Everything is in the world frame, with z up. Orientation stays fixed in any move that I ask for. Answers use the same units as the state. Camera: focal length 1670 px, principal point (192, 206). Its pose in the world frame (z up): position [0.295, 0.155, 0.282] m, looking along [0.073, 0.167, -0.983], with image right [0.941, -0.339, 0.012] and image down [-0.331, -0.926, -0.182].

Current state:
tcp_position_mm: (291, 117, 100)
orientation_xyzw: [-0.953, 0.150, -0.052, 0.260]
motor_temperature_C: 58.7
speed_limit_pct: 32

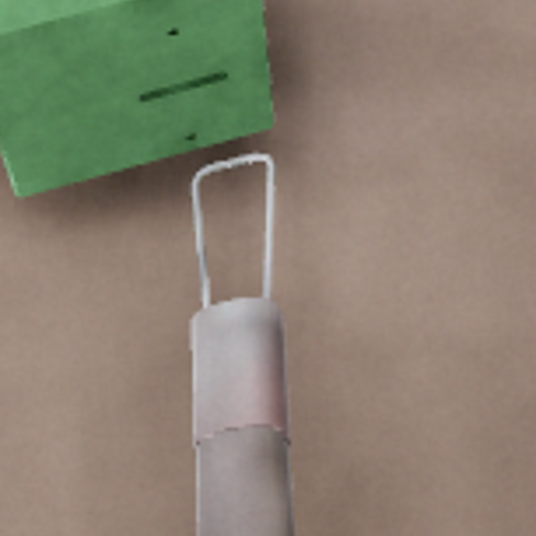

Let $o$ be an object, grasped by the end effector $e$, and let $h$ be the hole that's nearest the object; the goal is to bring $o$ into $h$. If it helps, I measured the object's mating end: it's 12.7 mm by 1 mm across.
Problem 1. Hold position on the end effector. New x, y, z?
(291, 117, 100)

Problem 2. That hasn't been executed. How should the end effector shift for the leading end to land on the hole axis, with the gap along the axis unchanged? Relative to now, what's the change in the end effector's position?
(-4, 1, 1)
